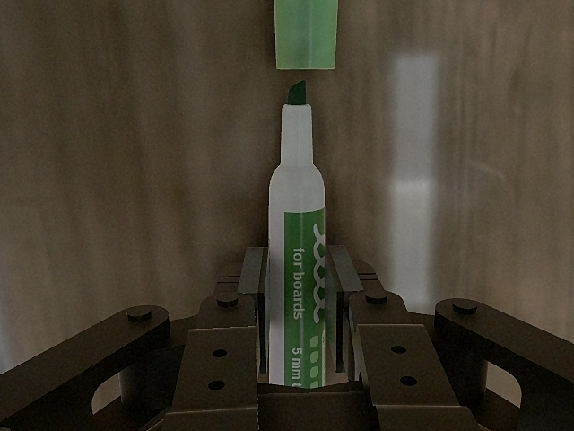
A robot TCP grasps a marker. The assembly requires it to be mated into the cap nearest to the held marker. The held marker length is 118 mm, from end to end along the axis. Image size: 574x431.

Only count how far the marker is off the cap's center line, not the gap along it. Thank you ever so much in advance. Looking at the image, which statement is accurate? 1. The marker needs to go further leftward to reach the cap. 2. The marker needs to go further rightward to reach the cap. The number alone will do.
2
